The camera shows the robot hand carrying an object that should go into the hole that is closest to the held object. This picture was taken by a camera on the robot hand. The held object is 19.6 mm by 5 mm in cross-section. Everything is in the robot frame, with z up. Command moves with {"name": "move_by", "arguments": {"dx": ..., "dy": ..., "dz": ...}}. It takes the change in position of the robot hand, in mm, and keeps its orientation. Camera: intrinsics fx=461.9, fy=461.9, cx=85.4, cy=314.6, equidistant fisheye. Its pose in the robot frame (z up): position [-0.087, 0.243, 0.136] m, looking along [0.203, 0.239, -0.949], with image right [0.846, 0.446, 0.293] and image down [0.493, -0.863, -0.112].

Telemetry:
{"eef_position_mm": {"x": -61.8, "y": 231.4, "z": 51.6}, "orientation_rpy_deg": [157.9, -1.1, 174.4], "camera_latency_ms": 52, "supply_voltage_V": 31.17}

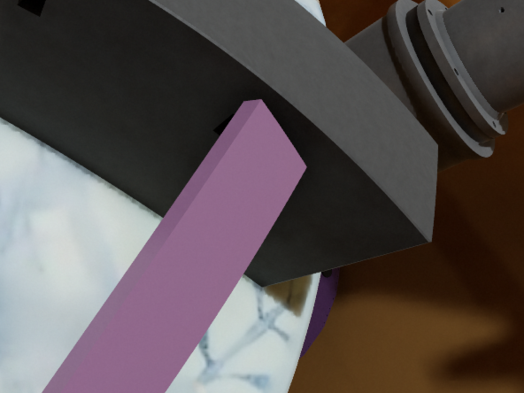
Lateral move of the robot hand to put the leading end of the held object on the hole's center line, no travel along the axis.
{"name": "move_by", "arguments": {"dx": 4.2, "dy": 0.0, "dz": -14.2}}
